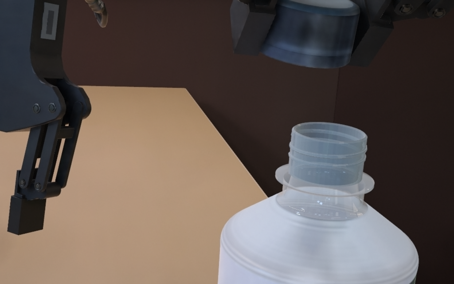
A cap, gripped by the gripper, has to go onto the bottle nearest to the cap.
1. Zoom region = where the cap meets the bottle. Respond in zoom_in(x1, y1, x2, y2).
zoom_in(180, 0, 420, 240)
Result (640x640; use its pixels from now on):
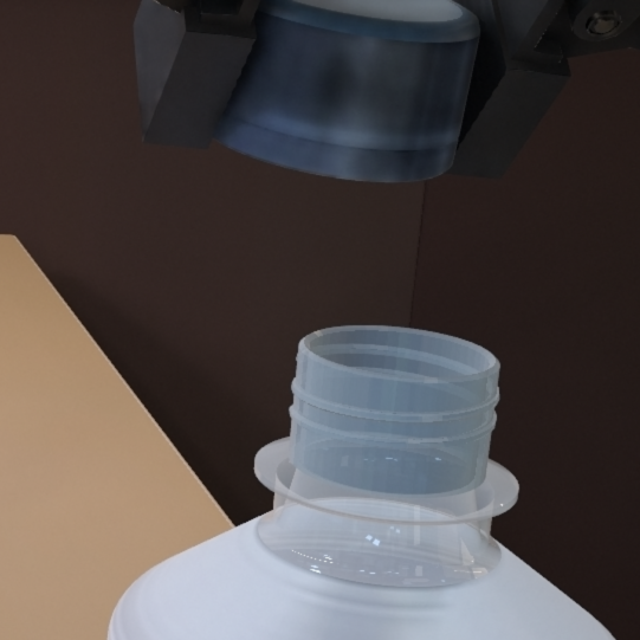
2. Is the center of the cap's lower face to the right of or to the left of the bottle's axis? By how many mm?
Left, 12 mm
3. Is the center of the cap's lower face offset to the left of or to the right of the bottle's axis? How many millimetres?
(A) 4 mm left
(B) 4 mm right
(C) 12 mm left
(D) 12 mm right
C
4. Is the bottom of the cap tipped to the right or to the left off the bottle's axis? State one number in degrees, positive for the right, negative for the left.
-6
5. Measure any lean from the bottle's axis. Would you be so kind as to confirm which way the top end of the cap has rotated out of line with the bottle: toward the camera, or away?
Toward
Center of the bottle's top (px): (399, 350)
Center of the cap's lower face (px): (323, 141)
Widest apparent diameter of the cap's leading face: 259 px
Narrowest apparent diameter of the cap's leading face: 67 px
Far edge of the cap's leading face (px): (331, 111)
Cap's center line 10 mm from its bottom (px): (340, 58)
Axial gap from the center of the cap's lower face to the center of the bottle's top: 25 mm
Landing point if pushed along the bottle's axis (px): (304, 343)
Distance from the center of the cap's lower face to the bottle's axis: 12 mm
